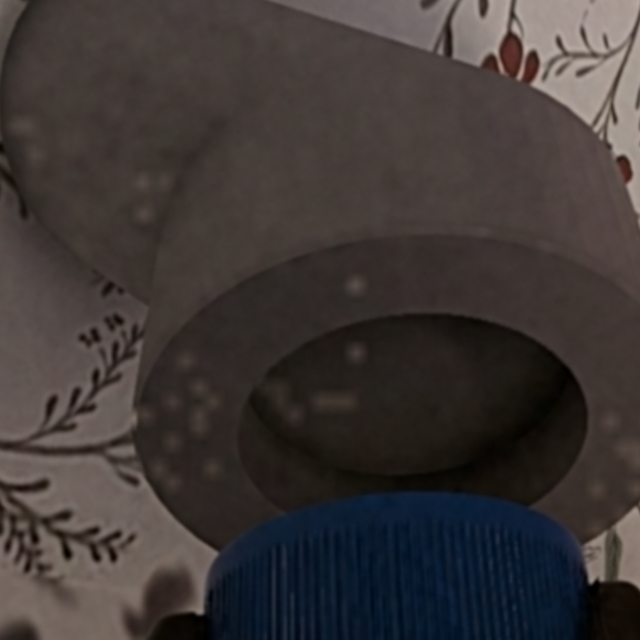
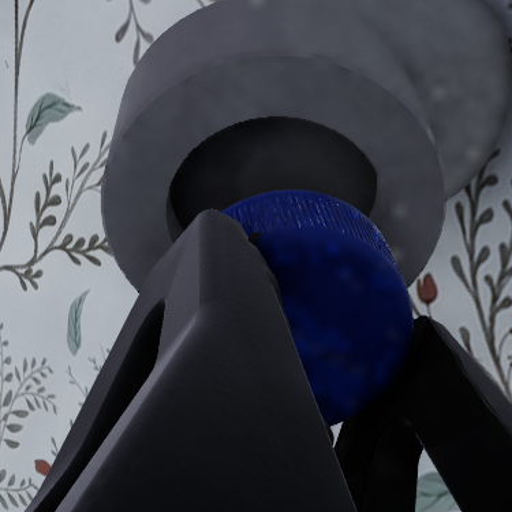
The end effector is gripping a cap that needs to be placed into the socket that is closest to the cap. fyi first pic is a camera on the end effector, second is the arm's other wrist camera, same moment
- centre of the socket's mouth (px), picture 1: (413, 436)
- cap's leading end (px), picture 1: (396, 579)
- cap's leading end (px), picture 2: (285, 292)
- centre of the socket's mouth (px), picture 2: (275, 214)
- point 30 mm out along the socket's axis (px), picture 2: (285, 350)
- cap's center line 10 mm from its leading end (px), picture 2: (297, 331)
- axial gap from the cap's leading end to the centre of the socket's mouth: 15 mm
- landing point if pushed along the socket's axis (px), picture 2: (281, 231)
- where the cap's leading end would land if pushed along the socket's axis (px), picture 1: (386, 424)
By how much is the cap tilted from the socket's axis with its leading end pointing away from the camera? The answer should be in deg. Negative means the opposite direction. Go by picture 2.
8
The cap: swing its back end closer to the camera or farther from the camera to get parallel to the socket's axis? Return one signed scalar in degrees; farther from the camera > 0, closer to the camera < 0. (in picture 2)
8
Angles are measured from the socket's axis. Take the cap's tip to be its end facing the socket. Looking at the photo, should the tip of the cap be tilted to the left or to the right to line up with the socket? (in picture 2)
To the right.
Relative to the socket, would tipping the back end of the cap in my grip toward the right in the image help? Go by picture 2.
No
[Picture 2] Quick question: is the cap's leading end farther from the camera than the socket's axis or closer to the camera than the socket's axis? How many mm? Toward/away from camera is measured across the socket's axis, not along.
3 mm farther
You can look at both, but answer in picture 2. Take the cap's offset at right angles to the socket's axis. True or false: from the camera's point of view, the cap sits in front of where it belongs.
False
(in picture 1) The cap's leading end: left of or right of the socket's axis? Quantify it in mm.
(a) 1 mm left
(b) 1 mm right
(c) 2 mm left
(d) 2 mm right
c
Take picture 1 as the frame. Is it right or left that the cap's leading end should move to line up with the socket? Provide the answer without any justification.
right
